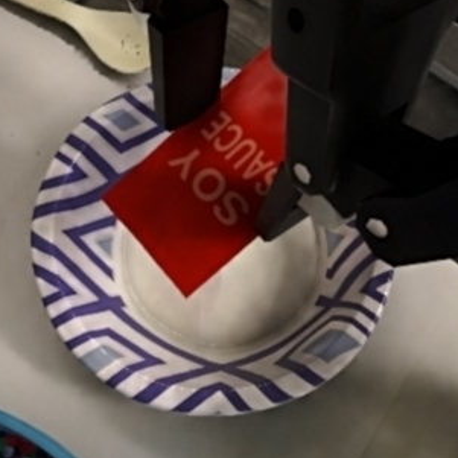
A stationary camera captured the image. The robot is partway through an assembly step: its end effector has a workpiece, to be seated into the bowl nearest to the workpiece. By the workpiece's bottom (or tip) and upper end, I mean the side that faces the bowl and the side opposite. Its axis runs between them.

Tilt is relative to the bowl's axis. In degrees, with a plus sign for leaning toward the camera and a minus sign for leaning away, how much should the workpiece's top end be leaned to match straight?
-8°
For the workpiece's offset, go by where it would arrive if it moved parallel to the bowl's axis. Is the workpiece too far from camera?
Yes
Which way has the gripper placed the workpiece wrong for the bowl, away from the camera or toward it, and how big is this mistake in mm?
Away from the camera, 9.3 mm.
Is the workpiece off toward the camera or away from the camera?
away from the camera
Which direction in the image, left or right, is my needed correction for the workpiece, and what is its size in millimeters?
Left, 7.2 mm
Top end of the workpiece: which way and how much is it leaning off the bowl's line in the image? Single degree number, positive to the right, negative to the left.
-13°
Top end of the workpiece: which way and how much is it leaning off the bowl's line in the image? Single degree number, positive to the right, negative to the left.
-13°
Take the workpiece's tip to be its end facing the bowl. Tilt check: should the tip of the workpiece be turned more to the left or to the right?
left
